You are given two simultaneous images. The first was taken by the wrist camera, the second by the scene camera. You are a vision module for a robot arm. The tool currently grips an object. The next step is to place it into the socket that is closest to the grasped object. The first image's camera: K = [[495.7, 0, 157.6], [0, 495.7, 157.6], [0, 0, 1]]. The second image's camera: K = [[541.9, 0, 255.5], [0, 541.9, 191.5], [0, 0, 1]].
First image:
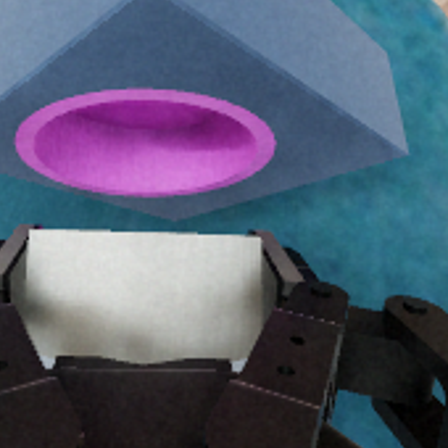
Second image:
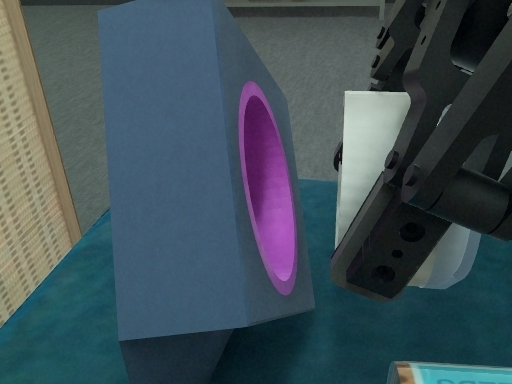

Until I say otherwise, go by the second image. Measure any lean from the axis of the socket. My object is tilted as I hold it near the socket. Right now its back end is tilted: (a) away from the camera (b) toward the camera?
a
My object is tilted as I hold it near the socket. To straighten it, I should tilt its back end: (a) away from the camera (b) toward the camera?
b
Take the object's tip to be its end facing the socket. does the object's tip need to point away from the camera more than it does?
yes
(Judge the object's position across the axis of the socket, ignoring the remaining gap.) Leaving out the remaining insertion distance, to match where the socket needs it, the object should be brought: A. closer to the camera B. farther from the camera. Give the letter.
A
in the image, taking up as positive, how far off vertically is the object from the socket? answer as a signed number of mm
-3.3 mm
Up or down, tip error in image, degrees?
Up 12.6°
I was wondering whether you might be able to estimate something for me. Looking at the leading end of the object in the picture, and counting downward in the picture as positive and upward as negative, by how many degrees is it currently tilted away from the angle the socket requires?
-12.6°
